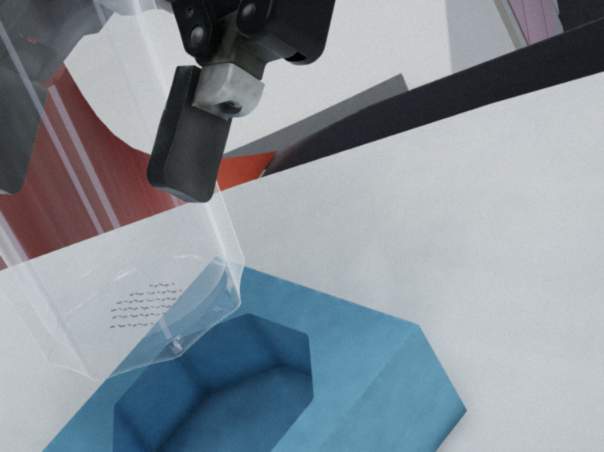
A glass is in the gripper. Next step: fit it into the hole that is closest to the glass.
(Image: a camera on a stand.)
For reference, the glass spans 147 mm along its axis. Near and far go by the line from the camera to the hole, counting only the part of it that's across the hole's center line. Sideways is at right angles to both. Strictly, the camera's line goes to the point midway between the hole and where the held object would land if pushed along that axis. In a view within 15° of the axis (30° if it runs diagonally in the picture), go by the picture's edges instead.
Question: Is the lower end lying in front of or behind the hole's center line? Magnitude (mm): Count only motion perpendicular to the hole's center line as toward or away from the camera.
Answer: 0 mm
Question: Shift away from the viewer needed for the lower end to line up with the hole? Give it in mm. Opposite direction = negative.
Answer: 0
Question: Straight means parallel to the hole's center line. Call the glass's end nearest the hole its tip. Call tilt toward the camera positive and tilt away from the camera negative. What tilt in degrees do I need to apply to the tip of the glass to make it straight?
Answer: -8°
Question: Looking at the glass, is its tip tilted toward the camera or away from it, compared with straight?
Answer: toward
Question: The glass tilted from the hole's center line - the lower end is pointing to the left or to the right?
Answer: left
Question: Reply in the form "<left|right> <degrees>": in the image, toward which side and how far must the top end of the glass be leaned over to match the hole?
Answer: left 8
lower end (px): (148,313)
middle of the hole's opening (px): (210,402)
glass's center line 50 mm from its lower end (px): (85,182)
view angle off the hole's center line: 50 degrees
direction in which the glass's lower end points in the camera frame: [0.34, 0.82, 0.46]
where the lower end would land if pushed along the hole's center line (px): (210,403)
